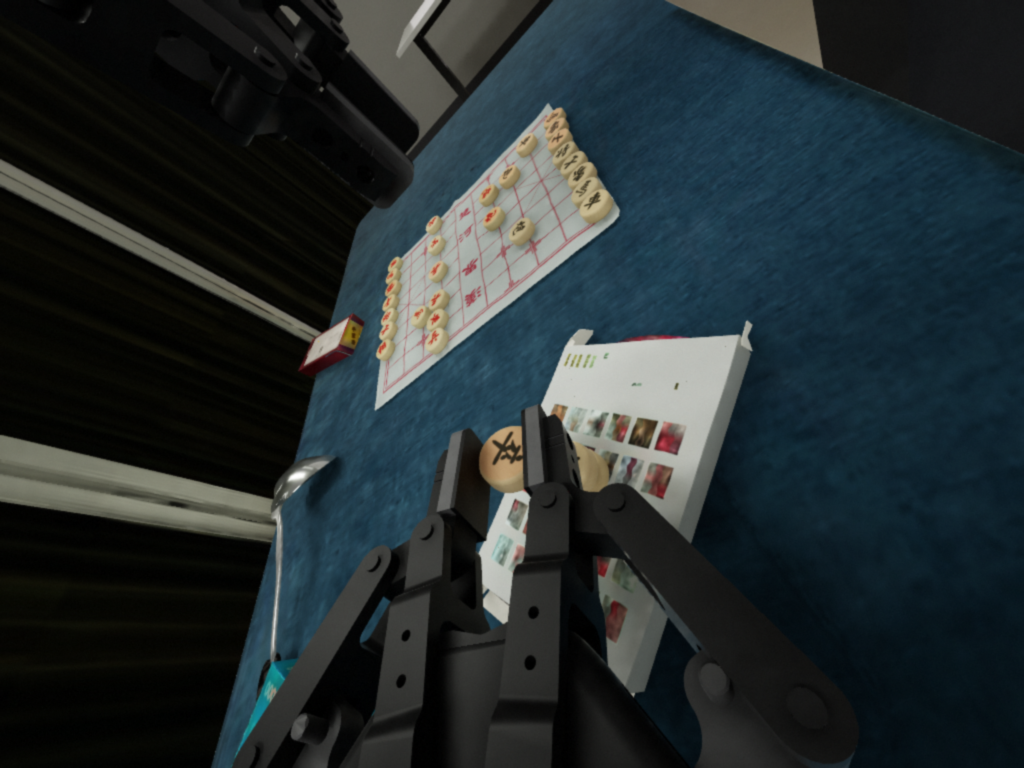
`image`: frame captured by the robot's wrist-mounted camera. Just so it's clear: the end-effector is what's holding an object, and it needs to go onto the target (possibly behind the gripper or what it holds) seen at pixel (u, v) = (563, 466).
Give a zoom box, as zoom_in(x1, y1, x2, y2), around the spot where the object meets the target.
zoom_in(460, 380, 620, 540)
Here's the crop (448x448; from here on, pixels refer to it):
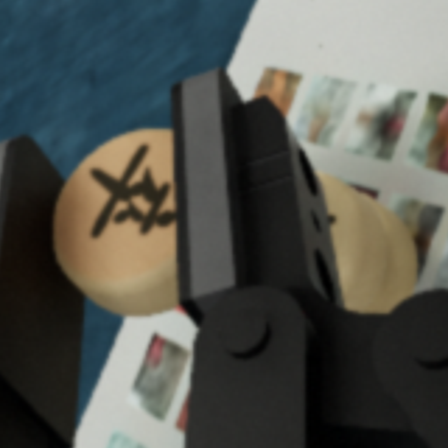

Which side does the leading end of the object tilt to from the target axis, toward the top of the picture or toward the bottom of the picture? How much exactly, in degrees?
Down, 16°

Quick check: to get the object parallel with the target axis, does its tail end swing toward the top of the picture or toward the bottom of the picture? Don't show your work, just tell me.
Down

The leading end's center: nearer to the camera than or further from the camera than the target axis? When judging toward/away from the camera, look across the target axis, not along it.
Nearer

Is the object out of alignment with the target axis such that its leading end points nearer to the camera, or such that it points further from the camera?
Further

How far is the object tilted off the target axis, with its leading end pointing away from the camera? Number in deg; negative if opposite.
+7

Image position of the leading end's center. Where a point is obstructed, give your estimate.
[159, 236]

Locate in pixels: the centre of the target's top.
[290, 242]

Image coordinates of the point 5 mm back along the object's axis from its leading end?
[144, 219]

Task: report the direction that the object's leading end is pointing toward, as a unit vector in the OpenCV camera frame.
[0.43, 0.62, 0.66]

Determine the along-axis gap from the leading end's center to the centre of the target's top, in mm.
29 mm

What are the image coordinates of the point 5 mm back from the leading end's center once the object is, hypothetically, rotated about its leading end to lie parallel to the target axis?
[136, 226]

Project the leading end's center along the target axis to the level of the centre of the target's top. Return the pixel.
[278, 292]
